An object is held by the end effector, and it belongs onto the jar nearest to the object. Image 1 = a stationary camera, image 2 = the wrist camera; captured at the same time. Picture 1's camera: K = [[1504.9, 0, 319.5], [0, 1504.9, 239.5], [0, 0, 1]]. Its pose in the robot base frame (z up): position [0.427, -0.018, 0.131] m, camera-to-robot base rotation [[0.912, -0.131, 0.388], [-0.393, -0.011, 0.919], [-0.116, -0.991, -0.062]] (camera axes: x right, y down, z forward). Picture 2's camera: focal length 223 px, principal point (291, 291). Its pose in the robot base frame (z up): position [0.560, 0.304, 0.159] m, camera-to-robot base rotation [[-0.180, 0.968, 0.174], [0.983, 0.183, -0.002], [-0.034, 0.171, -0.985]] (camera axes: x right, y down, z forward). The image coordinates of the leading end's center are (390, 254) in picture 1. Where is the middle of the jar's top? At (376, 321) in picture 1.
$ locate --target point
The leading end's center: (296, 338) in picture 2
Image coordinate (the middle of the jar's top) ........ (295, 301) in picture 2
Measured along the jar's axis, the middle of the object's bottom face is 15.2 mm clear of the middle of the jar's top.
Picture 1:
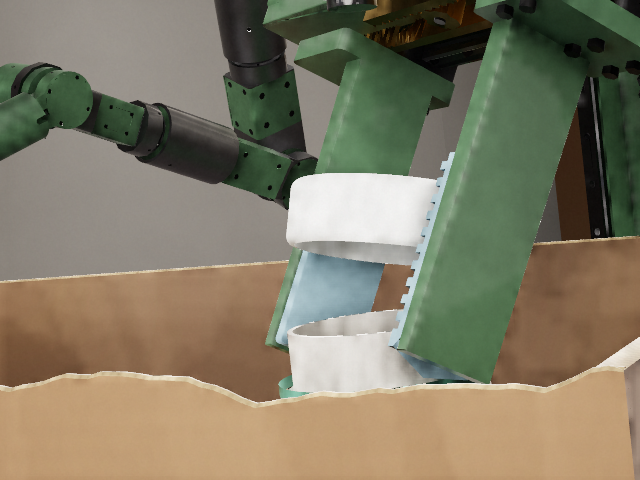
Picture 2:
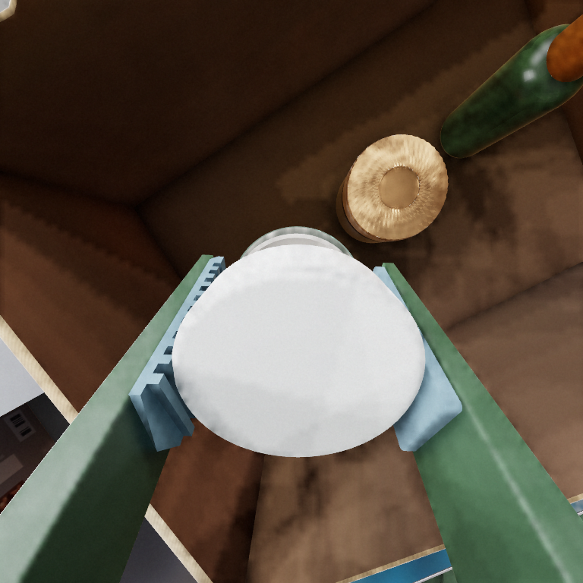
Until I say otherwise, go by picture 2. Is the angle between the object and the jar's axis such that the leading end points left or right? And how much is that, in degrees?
Left, 1 deg
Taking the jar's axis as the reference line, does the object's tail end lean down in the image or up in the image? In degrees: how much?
Down, 15 deg
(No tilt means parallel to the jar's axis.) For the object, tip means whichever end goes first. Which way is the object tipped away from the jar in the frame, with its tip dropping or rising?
rising
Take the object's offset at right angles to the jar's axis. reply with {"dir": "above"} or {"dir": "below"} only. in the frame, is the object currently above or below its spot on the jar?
{"dir": "below"}
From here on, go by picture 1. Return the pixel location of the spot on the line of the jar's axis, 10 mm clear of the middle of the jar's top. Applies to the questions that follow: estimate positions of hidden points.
(371, 280)
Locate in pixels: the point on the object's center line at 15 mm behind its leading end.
(395, 192)
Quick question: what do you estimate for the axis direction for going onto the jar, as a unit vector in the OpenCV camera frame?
[0.12, 0.99, 0.06]
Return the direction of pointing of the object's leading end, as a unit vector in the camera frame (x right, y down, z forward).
[-0.10, 0.99, -0.11]
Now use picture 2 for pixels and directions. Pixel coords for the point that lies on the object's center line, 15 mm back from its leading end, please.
(297, 384)
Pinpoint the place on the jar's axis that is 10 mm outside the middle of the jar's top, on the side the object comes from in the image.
(295, 309)
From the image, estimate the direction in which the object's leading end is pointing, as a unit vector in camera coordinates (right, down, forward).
[0.01, -0.43, 0.90]
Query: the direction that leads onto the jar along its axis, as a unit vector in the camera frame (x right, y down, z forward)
[0.03, -0.17, 0.98]
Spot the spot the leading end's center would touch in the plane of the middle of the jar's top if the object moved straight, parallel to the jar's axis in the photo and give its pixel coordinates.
(297, 320)
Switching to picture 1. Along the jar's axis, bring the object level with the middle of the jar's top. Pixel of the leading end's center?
(397, 317)
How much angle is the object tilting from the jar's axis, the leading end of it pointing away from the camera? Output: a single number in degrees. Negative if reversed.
-10
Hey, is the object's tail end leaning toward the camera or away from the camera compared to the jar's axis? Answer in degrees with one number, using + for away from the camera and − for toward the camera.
10
